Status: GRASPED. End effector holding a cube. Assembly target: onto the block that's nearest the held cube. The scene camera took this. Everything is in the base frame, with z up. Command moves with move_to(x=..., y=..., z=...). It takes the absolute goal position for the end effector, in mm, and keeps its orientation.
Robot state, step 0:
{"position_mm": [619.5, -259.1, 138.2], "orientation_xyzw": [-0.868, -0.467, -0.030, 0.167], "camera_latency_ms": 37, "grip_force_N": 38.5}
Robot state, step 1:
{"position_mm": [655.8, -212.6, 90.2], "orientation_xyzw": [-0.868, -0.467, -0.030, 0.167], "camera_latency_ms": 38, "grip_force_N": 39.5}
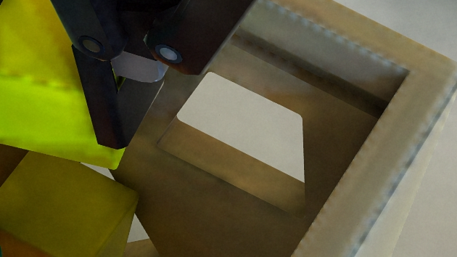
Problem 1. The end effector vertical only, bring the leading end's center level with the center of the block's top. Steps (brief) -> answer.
Now at [655.8, -212.6, 90.2]
Move by [0.0, 0.0, -40.4]
x: 655.8 + 0.0 = 655.8
y: -212.6 + 0.0 = -212.6
z: 90.2 - 40.4 = 49.8
Final answer: move_to(x=655.8, y=-212.6, z=49.8)

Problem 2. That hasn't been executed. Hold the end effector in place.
move_to(x=655.8, y=-212.6, z=90.2)

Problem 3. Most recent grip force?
39.5 N
